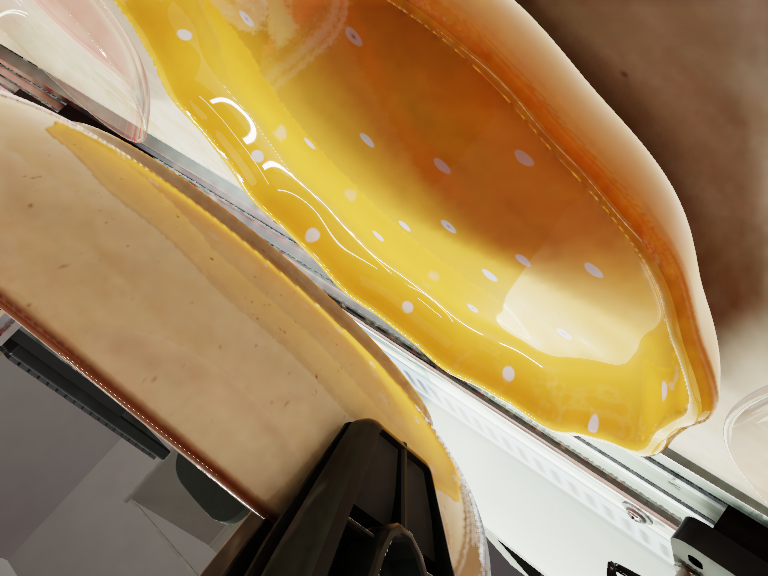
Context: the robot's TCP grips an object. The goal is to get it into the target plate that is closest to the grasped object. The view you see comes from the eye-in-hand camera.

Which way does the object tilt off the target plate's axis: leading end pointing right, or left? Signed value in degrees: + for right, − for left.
-3

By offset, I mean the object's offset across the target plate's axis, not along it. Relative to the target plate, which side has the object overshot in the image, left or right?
Left

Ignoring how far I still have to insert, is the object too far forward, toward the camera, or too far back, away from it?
It's too far forward.

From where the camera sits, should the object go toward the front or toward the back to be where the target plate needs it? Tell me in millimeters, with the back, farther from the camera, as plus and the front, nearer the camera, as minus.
+23.8 mm

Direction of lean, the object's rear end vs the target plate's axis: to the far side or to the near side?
near side

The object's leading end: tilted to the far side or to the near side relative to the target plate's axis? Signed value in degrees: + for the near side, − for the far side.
-3

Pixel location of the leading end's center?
(247, 294)

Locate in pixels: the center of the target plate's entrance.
(376, 215)

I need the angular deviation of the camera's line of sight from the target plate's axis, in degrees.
73

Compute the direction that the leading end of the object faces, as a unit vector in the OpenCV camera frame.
[0.60, -0.75, 0.28]

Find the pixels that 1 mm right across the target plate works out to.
3.7

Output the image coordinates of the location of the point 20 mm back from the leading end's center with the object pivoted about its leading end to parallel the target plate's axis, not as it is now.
(186, 359)

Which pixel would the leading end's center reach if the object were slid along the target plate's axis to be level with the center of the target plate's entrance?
(366, 166)

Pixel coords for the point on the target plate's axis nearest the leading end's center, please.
(271, 331)

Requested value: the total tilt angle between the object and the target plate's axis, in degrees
4
